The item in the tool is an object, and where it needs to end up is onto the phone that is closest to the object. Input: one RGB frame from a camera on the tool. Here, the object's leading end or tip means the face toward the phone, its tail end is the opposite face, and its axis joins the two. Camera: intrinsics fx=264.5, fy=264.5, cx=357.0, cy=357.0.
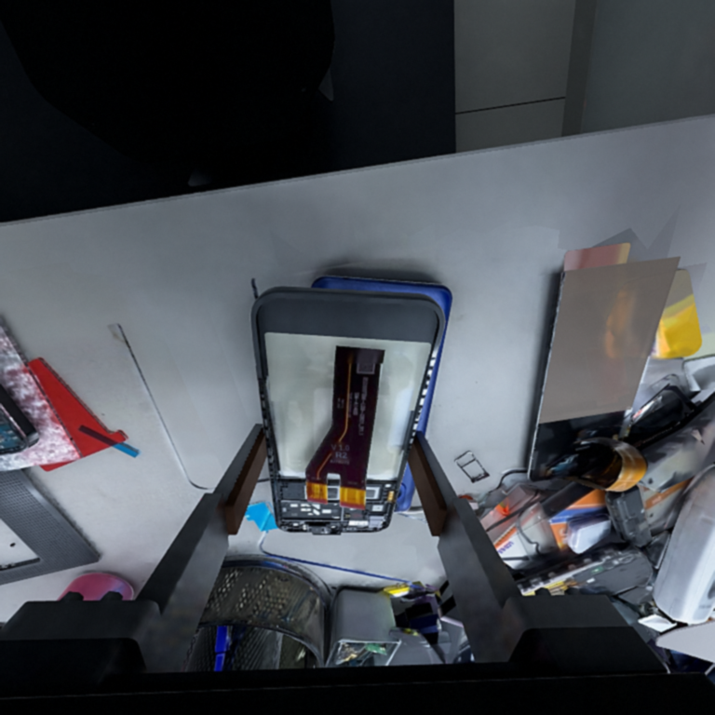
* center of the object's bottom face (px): (339, 439)
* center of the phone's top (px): (370, 419)
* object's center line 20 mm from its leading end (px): (338, 472)
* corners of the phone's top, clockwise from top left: (311, 276), (456, 287), (410, 513), (307, 517)
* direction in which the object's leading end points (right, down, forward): [-0.03, -0.51, 0.86]
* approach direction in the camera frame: [-0.10, -0.35, 0.93]
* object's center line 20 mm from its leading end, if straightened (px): (341, 467)
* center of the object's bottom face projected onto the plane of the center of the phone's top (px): (338, 419)
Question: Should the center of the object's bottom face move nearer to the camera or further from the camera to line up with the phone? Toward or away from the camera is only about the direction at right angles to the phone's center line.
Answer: further
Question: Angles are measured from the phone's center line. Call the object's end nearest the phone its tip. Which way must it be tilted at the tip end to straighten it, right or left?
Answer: left
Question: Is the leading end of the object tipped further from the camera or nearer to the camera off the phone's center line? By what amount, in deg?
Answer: nearer, 9°
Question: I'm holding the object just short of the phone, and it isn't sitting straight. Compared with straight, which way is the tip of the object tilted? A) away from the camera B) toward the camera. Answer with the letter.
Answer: B
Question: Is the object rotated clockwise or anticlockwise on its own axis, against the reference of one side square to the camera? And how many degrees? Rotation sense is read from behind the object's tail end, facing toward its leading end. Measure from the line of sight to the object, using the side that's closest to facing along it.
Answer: clockwise, 2°
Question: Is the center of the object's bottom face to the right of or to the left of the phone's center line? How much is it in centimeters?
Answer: left, 1.9 cm
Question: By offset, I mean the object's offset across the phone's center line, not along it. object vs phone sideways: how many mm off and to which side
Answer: 19 mm, left
